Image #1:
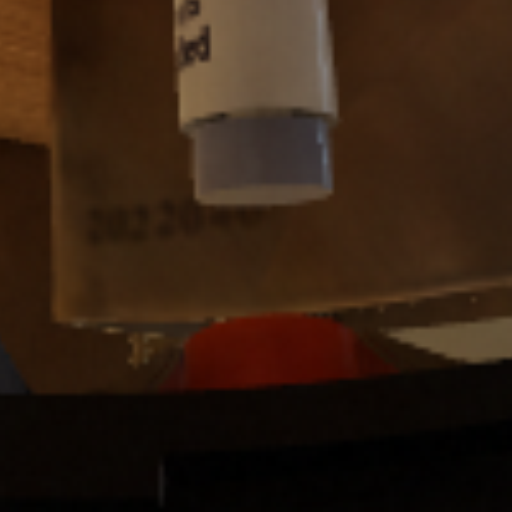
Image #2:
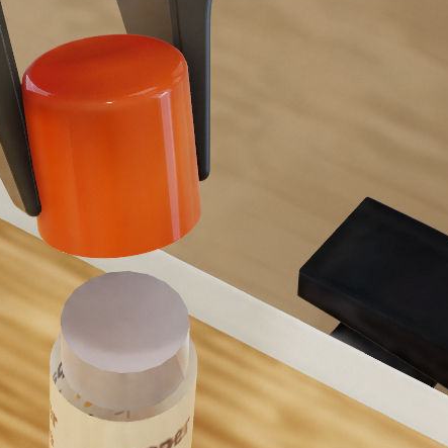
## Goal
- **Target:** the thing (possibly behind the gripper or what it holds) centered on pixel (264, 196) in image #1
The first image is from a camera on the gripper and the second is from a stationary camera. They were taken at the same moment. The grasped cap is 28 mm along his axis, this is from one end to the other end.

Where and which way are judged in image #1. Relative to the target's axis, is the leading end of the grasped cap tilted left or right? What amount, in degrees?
0°
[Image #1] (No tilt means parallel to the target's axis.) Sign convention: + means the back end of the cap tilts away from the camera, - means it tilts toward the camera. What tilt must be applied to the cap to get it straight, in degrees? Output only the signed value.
+23
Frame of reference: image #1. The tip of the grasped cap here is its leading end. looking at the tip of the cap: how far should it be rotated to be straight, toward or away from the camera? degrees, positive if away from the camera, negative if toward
-23°
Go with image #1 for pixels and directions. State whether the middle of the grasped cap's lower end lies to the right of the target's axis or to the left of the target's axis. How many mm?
Left, 0.3 mm
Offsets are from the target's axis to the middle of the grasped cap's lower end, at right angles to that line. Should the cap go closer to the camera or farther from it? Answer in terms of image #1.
Farther
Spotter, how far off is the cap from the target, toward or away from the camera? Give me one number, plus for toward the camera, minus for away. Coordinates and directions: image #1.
+2.1 mm
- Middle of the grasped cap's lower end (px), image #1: (270, 349)
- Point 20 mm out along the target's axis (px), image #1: (270, 320)
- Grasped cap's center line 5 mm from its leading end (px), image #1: (272, 379)
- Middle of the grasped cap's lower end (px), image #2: (119, 219)
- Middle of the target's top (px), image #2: (124, 321)
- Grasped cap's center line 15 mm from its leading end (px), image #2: (109, 136)
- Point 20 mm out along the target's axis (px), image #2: (125, 246)
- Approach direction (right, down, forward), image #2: [-0.06, 0.62, 0.78]
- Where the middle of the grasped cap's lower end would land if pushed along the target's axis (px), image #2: (119, 312)
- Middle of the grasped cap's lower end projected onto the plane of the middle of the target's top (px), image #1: (262, 194)
